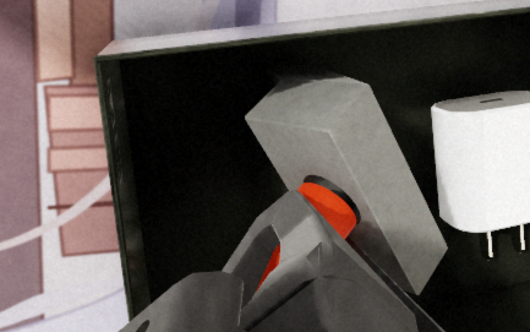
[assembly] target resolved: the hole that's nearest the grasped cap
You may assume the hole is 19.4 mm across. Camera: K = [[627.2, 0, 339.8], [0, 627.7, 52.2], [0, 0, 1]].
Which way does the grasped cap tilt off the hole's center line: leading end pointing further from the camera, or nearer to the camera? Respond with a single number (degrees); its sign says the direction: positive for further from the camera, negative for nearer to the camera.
0

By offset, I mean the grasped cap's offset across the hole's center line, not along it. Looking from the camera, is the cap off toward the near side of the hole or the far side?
Far side

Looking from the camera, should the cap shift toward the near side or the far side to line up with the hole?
Near side

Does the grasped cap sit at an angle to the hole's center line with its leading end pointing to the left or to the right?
Left

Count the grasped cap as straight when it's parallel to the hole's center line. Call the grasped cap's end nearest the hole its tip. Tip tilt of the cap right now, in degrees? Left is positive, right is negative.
+4°

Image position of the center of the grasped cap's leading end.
[327, 205]

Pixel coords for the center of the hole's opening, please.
[331, 200]

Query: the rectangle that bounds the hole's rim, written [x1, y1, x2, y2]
[303, 174, 360, 225]

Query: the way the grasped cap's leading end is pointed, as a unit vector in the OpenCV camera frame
[0.52, -0.64, 0.57]

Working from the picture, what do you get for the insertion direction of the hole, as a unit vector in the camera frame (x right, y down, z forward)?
[0.57, -0.59, 0.57]

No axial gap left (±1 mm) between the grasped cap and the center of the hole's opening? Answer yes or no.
Yes

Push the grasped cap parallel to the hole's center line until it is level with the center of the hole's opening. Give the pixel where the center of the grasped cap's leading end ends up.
[328, 203]
